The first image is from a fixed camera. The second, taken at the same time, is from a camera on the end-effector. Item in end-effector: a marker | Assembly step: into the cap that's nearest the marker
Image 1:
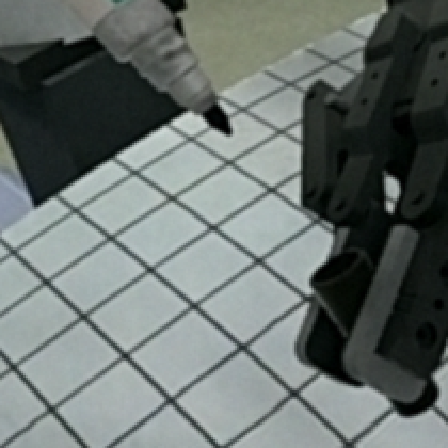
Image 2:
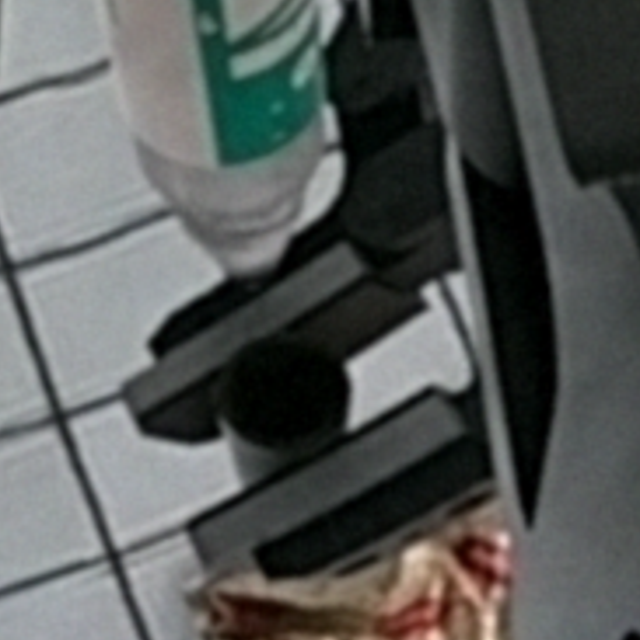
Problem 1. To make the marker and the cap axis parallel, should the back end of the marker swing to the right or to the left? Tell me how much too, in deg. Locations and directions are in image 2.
1° right

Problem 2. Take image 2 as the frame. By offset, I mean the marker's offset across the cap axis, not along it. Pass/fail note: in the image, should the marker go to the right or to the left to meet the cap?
To the right

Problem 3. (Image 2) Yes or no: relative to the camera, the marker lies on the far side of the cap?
No

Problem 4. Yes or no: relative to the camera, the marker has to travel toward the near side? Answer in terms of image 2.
No

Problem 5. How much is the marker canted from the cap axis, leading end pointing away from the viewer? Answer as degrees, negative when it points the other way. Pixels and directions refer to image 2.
-2

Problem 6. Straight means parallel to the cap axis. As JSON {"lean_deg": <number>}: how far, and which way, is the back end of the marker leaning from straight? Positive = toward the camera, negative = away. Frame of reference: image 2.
{"lean_deg": -2}

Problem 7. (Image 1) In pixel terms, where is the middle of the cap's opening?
(335, 266)

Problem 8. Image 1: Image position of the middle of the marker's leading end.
(231, 135)

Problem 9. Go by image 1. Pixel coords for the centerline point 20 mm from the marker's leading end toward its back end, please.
(171, 66)

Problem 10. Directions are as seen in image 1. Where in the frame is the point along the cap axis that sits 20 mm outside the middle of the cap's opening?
(288, 198)

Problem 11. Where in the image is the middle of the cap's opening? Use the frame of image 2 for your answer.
(283, 389)

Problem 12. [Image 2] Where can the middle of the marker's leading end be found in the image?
(252, 281)

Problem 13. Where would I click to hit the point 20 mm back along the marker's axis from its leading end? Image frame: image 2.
(237, 186)

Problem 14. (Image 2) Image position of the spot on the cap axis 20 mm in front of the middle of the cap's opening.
(278, 330)

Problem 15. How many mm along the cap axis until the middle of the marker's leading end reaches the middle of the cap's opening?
39.9 mm

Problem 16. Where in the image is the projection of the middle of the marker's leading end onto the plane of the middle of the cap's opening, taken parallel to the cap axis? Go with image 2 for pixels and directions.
(266, 409)

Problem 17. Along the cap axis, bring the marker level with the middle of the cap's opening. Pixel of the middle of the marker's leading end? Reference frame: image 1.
(331, 274)

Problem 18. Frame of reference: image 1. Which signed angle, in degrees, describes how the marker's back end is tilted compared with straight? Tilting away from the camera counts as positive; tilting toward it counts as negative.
+2°

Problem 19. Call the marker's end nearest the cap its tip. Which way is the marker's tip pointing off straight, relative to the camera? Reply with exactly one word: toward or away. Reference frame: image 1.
toward

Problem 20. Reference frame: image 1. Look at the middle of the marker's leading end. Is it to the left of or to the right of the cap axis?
left

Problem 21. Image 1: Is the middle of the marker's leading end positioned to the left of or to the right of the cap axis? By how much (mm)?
1.8 mm left
